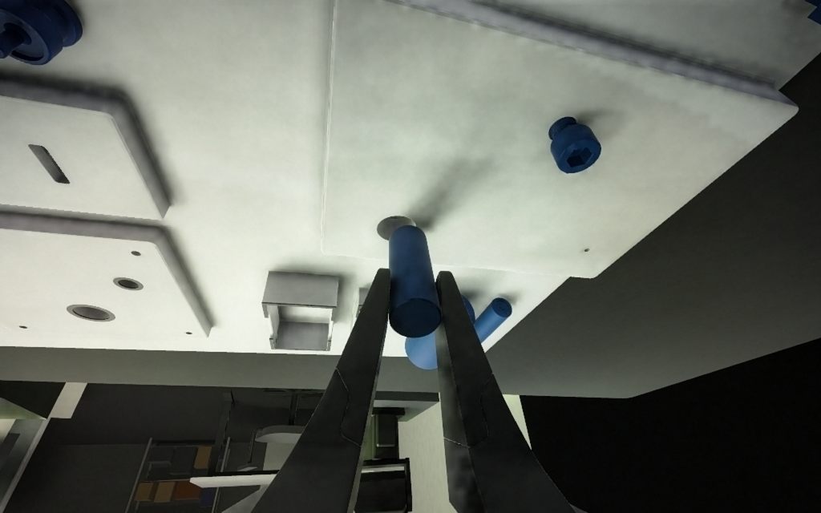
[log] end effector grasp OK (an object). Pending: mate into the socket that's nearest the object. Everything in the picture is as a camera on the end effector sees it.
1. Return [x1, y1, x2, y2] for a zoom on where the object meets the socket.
[290, 160, 490, 360]
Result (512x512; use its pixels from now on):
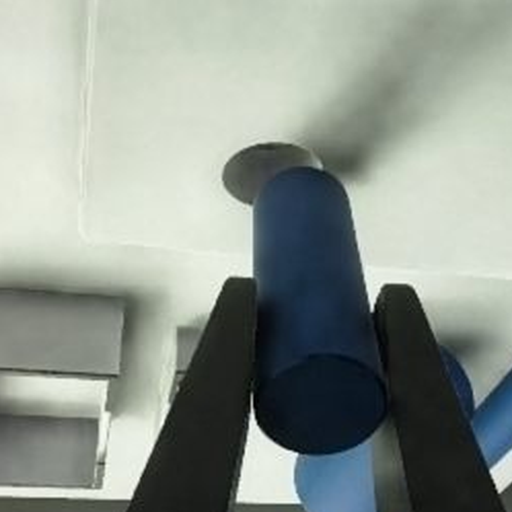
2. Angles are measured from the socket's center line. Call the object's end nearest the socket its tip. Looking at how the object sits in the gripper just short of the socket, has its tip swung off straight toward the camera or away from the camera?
Its tip has swung 23° away from the camera.
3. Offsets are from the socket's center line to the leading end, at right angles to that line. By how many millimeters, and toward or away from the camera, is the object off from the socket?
2 mm away from the camera.
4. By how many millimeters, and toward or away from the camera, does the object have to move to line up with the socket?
2 mm toward the camera.
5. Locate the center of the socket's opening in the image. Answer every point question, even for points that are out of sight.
(272,177)
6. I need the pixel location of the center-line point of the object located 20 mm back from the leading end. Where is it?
(307,274)
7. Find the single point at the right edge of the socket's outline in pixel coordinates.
(322,174)
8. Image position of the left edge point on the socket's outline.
(222,180)
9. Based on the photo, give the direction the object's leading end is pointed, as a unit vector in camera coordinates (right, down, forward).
[-0.05, -0.52, 0.85]
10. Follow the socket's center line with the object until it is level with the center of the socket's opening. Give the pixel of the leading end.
(299,181)
